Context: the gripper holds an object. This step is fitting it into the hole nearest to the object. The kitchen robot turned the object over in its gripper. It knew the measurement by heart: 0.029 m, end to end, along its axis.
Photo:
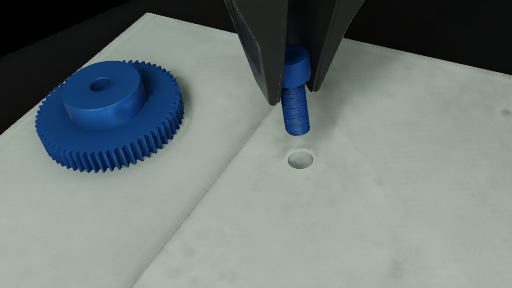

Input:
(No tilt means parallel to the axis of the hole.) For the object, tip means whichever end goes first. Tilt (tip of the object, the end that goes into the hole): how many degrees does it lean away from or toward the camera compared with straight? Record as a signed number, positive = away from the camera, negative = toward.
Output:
-4°
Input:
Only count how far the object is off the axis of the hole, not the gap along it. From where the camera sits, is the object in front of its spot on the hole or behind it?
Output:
in front
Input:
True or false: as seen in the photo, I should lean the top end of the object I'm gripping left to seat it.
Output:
False
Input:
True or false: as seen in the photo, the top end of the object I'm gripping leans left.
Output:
True
